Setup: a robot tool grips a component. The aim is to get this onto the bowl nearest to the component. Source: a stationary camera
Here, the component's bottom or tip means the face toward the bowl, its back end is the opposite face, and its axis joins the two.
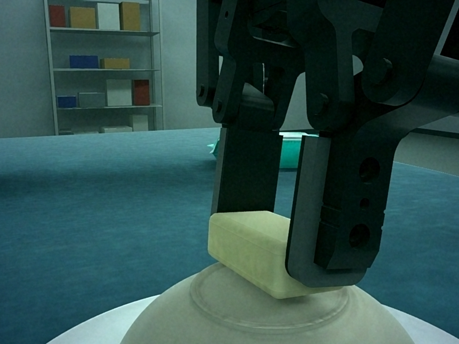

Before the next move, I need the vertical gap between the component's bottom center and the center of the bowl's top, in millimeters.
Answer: 5.3 mm

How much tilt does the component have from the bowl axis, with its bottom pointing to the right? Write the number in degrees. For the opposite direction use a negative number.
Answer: -3

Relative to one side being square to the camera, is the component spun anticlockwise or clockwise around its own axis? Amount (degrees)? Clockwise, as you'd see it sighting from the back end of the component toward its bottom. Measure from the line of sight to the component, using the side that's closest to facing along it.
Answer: anticlockwise, 35°

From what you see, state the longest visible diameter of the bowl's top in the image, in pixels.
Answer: 161 px

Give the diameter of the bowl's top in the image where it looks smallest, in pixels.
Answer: 75 px

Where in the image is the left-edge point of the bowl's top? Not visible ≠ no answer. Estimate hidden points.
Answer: (190,284)

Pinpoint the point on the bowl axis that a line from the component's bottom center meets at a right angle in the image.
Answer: (268,271)

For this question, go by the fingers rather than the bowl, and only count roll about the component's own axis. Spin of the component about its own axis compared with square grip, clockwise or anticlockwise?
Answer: anticlockwise

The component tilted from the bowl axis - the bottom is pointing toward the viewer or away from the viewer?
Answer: toward

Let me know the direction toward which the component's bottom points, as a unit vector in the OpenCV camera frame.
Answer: [-0.06, 0.99, 0.11]

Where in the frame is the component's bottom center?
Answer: (270,272)

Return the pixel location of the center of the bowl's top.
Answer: (268,287)

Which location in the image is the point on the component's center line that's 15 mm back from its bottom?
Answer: (273,225)

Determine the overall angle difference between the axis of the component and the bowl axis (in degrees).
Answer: 7°
